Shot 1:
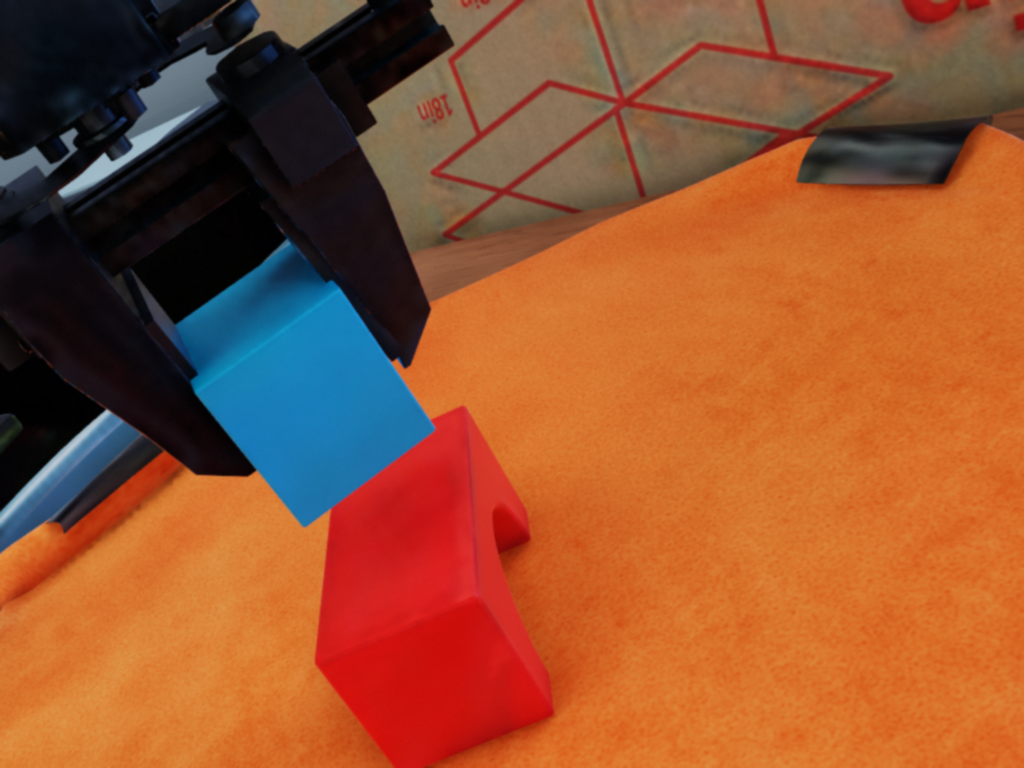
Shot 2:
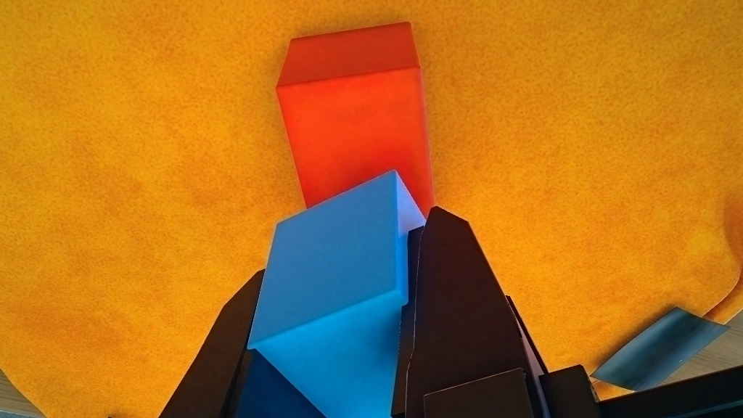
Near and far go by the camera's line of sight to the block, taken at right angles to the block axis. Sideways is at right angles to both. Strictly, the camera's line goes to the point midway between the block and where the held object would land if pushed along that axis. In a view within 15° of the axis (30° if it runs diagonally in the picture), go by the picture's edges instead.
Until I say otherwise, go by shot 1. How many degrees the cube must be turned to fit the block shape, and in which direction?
19.7° clockwise
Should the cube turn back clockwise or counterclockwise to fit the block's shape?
clockwise
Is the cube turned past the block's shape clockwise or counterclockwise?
counterclockwise
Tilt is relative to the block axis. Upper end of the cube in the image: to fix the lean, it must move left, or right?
right
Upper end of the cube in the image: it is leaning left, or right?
left
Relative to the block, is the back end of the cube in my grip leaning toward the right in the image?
No
